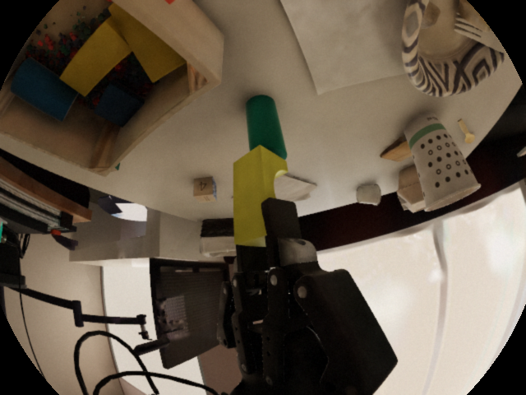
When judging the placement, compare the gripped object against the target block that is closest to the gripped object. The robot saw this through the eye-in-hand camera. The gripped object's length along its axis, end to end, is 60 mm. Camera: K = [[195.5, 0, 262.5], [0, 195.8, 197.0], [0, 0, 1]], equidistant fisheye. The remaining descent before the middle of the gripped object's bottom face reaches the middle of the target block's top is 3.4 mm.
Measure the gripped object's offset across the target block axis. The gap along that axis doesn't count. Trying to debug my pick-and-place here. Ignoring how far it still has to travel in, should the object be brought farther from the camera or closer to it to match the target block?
Farther
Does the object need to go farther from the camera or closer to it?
Farther from the camera, by 2.6 mm.
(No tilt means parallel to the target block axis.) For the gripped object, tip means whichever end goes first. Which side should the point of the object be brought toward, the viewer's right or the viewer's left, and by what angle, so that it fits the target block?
The viewer's left, 2°
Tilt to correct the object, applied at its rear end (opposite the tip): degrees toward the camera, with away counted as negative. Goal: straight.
-4°
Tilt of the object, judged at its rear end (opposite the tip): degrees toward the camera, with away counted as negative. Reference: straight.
4°
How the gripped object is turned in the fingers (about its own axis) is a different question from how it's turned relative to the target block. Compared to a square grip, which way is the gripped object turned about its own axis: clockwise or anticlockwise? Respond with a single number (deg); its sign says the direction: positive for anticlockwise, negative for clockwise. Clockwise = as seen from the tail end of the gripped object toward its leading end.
-12
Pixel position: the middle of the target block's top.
[269, 158]
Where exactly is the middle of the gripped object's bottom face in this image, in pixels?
[259, 161]
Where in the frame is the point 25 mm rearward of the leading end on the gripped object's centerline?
[262, 191]
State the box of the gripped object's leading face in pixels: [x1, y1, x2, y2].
[232, 144, 286, 175]
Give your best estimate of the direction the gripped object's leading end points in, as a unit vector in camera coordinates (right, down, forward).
[-0.08, -0.91, 0.42]
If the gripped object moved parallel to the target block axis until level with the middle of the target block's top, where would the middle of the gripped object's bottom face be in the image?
[259, 158]
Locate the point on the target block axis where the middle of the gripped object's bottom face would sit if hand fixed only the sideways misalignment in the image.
[269, 162]
